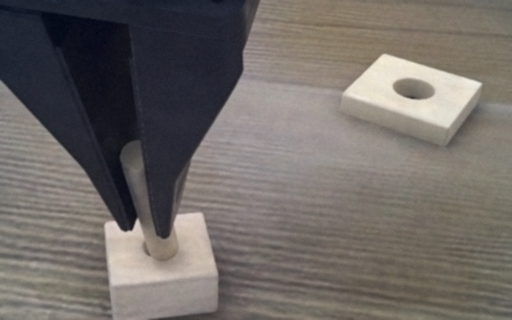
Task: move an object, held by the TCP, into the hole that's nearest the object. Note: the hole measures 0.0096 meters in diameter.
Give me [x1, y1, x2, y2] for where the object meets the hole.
[110, 220, 210, 320]
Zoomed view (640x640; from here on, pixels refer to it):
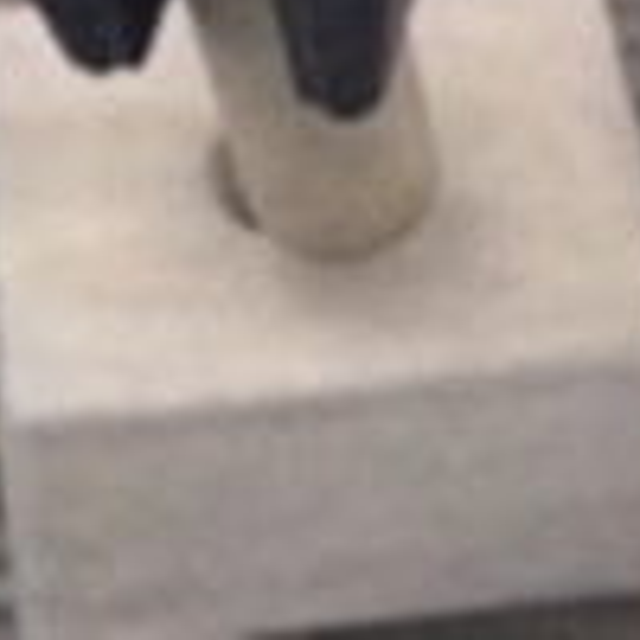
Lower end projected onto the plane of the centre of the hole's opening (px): (346, 222)
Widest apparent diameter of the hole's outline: 215 px
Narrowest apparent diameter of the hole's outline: 141 px
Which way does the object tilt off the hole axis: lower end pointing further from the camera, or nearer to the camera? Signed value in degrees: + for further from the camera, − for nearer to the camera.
+20
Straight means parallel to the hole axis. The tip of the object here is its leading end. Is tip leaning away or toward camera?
away
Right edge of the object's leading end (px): (443, 172)
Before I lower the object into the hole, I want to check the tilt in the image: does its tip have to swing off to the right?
No
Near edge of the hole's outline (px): (320, 235)
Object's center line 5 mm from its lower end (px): (330, 128)
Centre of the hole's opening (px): (318, 163)
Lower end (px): (345, 181)
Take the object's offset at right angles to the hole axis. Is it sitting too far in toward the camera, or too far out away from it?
Too far in toward the camera
